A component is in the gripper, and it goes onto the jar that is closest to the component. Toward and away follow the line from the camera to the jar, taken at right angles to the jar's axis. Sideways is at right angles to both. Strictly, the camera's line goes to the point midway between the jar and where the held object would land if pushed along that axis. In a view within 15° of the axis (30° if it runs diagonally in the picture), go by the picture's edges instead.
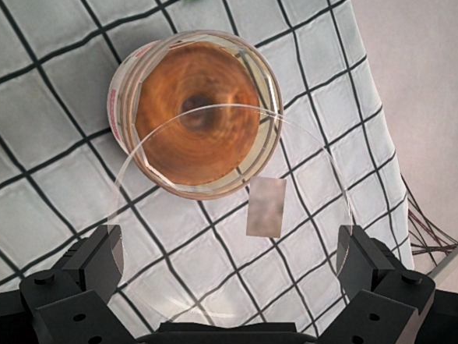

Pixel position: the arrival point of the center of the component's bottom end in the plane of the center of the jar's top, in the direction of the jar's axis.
x=184, y=182
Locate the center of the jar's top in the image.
x=213, y=119
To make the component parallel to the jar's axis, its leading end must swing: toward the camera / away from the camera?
Toward
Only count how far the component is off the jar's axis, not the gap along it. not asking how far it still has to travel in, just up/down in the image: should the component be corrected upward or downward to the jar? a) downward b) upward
b
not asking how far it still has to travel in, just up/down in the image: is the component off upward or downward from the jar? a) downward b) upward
a
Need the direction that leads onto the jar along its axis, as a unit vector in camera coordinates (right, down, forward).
[-0.46, -0.24, 0.86]
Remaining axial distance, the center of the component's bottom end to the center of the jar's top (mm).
51.9 mm
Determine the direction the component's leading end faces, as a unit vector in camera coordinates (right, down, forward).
[-0.01, -0.24, 0.97]
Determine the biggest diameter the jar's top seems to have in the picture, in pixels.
171 px
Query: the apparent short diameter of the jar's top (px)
155 px
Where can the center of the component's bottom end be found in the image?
x=230, y=218
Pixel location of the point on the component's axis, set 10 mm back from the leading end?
x=230, y=228
